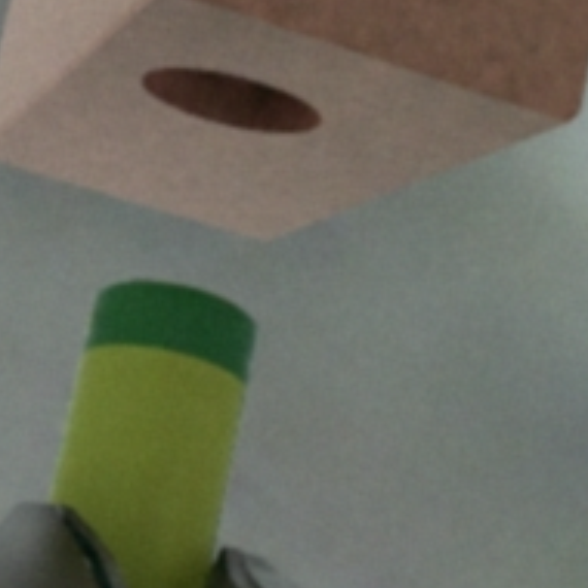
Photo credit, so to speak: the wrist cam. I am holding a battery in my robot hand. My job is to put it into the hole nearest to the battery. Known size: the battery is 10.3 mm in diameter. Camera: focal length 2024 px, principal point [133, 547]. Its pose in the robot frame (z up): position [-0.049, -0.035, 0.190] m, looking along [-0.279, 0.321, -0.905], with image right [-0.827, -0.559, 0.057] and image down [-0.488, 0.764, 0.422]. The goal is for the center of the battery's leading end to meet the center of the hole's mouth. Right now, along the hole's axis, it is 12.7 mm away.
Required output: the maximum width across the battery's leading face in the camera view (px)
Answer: 167
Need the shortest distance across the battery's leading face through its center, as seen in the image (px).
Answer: 57
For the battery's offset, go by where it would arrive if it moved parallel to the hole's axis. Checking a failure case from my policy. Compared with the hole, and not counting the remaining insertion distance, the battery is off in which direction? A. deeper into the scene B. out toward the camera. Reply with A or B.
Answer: B
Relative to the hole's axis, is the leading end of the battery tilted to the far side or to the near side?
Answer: Far side
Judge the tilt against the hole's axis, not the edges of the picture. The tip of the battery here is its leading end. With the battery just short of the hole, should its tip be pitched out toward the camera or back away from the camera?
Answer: Out toward the camera
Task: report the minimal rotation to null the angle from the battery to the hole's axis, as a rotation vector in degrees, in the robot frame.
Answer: [-10, -3, 0]
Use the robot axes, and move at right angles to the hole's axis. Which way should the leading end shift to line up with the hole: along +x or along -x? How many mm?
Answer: 0.8 mm -x
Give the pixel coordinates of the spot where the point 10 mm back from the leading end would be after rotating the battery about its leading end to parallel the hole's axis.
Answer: [142, 453]
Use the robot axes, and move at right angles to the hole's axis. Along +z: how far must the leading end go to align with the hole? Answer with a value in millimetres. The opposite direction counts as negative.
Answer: -1.5
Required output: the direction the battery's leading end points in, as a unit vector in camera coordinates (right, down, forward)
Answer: [0.20, -0.95, 0.22]
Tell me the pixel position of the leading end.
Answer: [180, 293]
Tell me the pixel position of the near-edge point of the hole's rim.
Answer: [237, 75]
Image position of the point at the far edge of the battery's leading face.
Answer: [174, 320]
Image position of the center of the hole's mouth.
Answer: [231, 101]
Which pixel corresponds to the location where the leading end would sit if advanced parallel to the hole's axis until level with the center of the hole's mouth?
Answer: [228, 92]
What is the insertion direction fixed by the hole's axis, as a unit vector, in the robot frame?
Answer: [0.27, -0.86, -0.44]
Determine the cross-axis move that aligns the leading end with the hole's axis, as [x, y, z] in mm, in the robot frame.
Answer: [-0.8, 0.5, -1.5]
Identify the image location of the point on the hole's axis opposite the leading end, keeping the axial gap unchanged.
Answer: [184, 299]
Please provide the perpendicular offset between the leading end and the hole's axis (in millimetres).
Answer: 1.8
